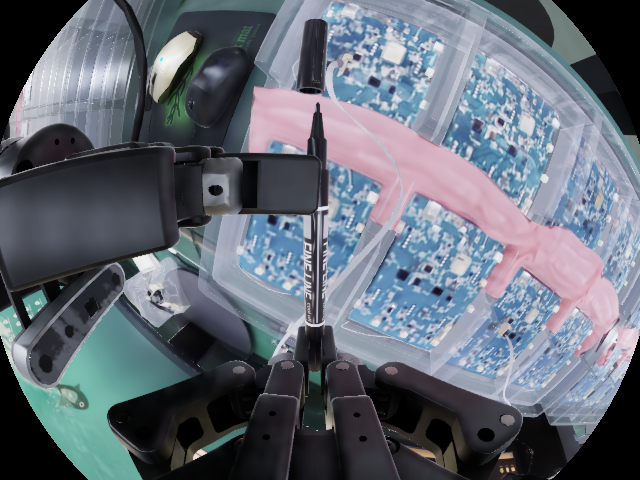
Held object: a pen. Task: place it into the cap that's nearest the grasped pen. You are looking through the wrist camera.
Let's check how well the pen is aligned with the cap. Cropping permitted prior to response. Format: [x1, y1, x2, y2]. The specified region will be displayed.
[270, 60, 370, 160]
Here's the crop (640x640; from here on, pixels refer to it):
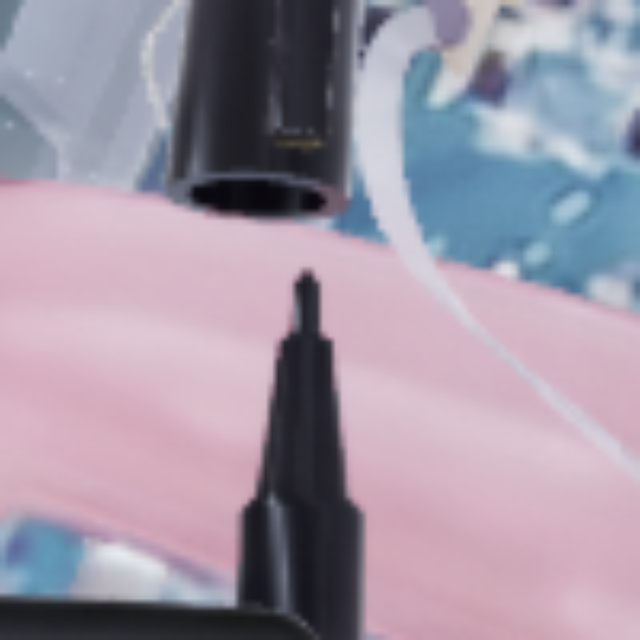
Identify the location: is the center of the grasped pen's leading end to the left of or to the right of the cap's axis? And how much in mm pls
3 mm right
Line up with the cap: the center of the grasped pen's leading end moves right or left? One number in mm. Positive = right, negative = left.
-3
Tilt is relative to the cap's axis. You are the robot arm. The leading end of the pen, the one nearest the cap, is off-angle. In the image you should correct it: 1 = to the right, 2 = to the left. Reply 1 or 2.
1
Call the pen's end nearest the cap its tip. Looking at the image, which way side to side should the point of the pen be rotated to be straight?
Right
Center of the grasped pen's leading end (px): (306, 270)
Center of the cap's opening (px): (257, 197)
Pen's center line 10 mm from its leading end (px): (303, 430)
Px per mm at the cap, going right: 17.1
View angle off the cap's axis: 73.7°
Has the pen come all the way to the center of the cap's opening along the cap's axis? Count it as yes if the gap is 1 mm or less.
No
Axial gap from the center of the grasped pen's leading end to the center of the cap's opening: 4 mm
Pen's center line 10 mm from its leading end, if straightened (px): (294, 430)
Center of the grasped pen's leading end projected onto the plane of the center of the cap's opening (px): (312, 201)
